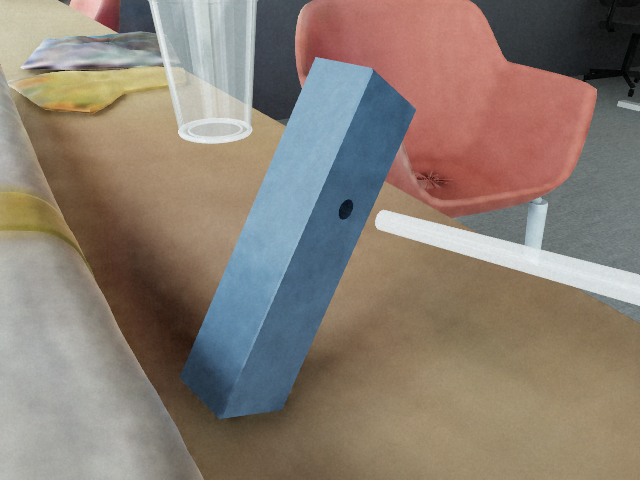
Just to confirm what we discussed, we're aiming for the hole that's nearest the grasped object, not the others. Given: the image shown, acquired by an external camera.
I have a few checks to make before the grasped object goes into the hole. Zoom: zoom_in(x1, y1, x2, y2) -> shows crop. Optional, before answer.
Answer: zoom_in(290, 140, 470, 320)
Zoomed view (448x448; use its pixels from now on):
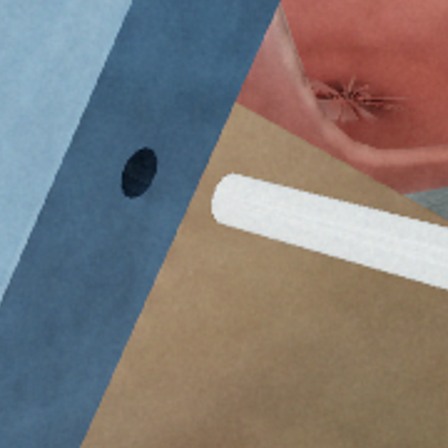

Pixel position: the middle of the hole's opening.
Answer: (139, 173)

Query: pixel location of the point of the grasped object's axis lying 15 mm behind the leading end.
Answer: (337, 228)

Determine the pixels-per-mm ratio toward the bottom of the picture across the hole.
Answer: 8.1

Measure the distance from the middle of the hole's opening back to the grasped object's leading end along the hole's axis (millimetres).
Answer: 14.6

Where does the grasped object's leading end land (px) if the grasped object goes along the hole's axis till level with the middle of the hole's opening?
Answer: (135, 158)

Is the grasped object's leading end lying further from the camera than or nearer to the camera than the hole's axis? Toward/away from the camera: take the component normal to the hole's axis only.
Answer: Nearer

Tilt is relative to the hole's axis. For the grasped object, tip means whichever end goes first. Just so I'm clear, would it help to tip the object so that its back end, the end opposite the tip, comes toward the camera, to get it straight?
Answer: No

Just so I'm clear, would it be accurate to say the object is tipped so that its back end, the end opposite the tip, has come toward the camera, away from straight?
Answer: Yes

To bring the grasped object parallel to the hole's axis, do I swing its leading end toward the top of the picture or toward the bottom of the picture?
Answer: Up
